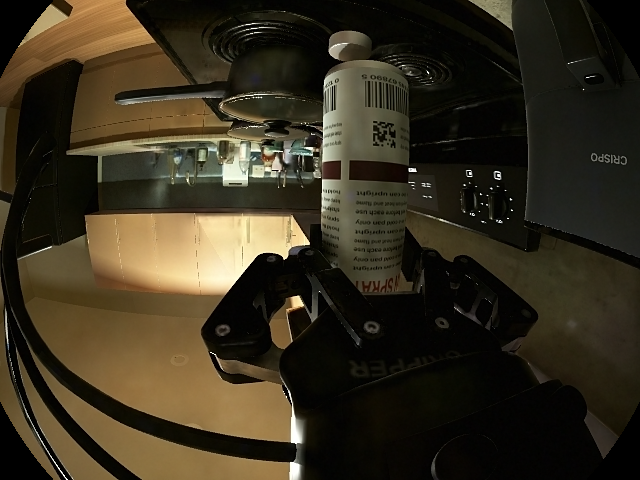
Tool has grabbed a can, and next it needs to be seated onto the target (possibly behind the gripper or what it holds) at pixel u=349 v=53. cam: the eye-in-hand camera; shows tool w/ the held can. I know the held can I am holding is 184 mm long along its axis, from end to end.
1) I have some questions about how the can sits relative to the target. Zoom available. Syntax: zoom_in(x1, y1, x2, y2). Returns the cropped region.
zoom_in(260, 0, 500, 240)
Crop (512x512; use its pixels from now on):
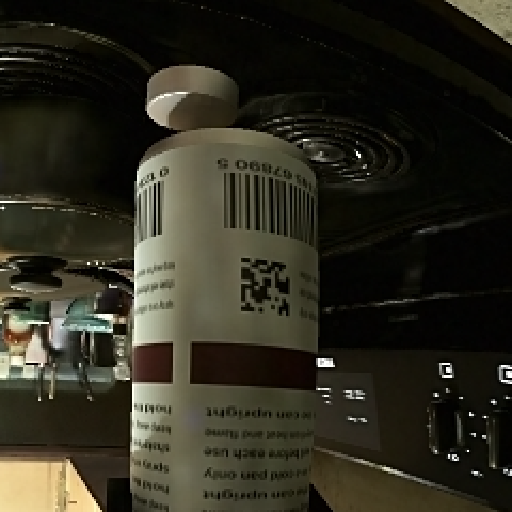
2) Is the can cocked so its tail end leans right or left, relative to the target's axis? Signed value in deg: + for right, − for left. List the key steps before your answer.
Leading end at (226, 163)
50 mm back along its center line: (226, 321)
If it were straight, that would be at (217, 320)
The difference has a component of 8.4 px right
At about 3.47 px/mm, that's 8.4 / 3.47 = 2.4 mm
Its tail end leans asin(2.4 / 50) = 3° that way, so its leading end points left
Answer: 3
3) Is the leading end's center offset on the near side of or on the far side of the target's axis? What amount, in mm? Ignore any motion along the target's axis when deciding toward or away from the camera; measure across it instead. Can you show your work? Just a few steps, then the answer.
Leading end at (226, 163), target at (191, 114)
Gap along the axis ≈ 11.2 mm
Pushed straight on, it lands at (227, 132)
Its miss has a component of 15.4 px to the far side
Scale that way ≈ 1.49 px/mm
Offset = 15.4 / 1.49 = 10.3 mm
Answer: far side, 10.3 mm
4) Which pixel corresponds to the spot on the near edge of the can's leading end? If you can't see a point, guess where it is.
(230, 125)
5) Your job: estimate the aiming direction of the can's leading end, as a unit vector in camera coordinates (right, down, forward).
[0.02, -0.97, -0.24]
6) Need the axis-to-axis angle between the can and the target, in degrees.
3°
